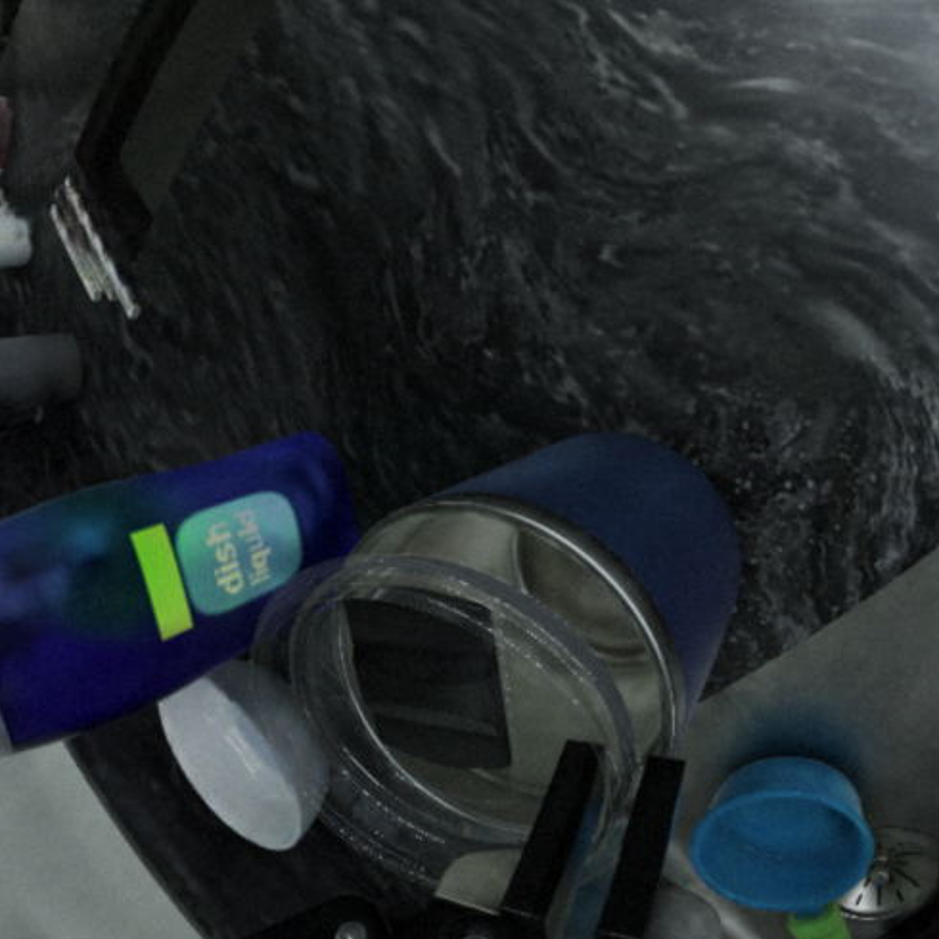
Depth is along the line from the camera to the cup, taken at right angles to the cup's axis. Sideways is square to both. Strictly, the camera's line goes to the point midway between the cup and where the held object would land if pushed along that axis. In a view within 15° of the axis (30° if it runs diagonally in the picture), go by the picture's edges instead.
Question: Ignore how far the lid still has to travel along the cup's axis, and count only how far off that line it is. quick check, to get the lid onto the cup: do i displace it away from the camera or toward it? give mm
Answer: toward the camera, 4.1 mm

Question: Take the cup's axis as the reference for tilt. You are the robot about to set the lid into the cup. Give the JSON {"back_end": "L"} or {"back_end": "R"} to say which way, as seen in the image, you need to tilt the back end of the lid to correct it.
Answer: {"back_end": "L"}

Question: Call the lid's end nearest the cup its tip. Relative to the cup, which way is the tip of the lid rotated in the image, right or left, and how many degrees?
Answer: Left, 8 degrees
